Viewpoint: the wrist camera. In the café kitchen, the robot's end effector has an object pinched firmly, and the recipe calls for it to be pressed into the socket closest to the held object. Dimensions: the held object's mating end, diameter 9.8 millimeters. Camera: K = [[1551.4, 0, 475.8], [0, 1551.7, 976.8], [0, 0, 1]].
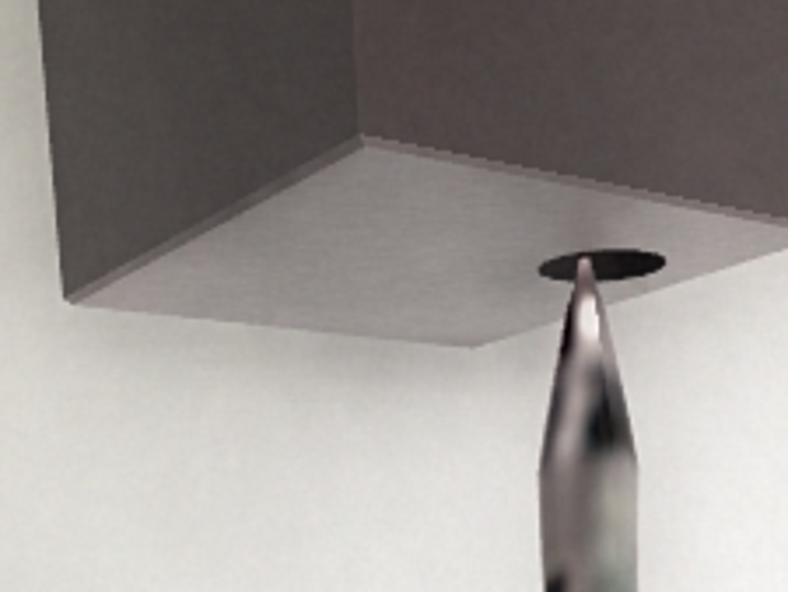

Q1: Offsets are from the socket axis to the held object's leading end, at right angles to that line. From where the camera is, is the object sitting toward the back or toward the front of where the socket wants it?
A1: front
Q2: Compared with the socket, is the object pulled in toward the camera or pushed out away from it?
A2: Pulled in
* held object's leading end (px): [585, 259]
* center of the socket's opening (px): [602, 266]
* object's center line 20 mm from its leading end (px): [587, 480]
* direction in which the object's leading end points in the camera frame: [-0.03, -0.98, -0.19]
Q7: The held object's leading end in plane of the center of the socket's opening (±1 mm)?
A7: yes
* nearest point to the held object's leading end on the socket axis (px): [602, 267]
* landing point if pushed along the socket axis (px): [585, 258]
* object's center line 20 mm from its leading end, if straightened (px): [590, 480]
